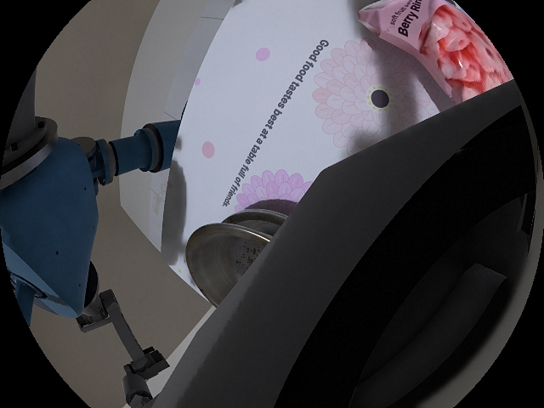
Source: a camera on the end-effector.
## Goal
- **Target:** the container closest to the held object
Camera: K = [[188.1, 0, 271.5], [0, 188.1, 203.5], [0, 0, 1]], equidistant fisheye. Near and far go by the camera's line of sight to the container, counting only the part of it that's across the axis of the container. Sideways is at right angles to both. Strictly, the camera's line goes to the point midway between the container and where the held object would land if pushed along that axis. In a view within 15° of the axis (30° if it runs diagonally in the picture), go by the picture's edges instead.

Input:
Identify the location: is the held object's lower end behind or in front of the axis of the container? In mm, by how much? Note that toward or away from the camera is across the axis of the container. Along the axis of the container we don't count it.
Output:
in front, 7.5 mm
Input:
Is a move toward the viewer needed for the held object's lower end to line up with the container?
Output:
no
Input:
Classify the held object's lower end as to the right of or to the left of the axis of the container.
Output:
left
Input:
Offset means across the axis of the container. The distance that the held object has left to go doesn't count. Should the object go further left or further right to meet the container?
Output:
right
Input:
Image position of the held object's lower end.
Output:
(264, 266)
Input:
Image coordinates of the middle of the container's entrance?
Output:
(266, 272)
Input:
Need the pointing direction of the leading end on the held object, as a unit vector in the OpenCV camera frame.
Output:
[0.38, -0.38, 0.85]
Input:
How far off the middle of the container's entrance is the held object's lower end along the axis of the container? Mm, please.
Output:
1.3 mm
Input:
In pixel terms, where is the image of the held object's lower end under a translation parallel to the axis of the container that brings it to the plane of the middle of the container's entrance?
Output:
(264, 266)
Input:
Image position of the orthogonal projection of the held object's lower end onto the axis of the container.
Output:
(266, 272)
